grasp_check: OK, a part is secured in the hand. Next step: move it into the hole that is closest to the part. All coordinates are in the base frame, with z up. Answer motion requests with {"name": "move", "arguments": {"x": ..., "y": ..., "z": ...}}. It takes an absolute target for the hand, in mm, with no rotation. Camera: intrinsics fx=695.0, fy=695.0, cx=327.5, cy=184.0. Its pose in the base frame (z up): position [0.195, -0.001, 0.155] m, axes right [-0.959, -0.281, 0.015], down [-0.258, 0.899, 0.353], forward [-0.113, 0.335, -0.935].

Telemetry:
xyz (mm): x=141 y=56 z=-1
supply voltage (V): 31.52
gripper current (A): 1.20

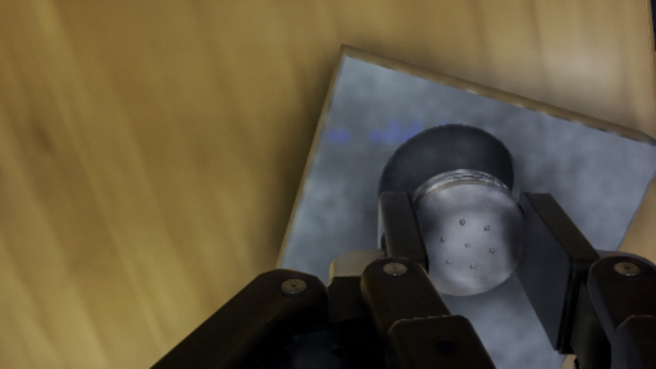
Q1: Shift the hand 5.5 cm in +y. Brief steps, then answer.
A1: Now at x=141 y=56 z=-1
Move by x=0 y=55 z=0
x: 141 + 0 = 141
y: 56 + 55 = 111
z: -1 + 0 = -1
Final answer: {"name": "move", "arguments": {"x": 141, "y": 111, "z": -1}}
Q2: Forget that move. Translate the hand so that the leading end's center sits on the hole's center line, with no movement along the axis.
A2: {"name": "move", "arguments": {"x": 145, "y": 50, "z": -1}}
